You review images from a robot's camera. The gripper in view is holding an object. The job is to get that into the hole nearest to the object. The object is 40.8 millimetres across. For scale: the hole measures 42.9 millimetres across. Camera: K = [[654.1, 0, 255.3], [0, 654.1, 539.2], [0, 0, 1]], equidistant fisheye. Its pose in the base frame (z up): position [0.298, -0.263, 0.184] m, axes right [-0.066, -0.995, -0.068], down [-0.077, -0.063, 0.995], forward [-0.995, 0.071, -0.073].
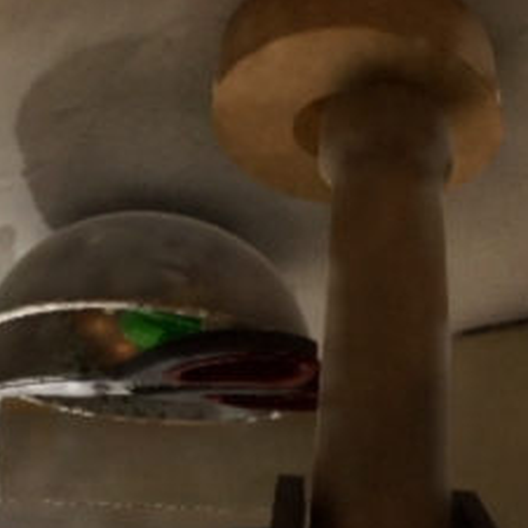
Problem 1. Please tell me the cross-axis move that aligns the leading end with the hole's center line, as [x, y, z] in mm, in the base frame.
[-12.4, 8.0, 0.0]
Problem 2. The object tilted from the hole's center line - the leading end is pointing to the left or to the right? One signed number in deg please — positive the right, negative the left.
0
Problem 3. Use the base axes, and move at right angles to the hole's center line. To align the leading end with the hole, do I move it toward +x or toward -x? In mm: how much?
-x, 12 mm
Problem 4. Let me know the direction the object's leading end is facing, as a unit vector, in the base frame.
[0.00, 0.00, -1.00]
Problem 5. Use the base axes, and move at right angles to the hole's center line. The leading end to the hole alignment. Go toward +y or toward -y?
+y
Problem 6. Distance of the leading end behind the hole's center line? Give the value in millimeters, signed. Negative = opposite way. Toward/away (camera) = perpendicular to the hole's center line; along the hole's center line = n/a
-12
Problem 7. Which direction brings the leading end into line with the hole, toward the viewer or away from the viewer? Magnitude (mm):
away, 12 mm
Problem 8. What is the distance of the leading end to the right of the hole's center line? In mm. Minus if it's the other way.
9
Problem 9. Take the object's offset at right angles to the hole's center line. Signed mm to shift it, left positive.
9 mm
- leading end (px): (384, 123)
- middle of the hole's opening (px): (356, 132)
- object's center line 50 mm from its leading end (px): (387, 254)
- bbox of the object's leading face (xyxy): [321, 82, 447, 158]
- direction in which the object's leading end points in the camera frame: [0.07, -1.00, 0.07]
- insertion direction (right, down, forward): [0.07, -1.00, 0.07]
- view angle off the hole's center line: 50°
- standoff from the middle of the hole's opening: 6 mm
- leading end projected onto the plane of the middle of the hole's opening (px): (384, 110)
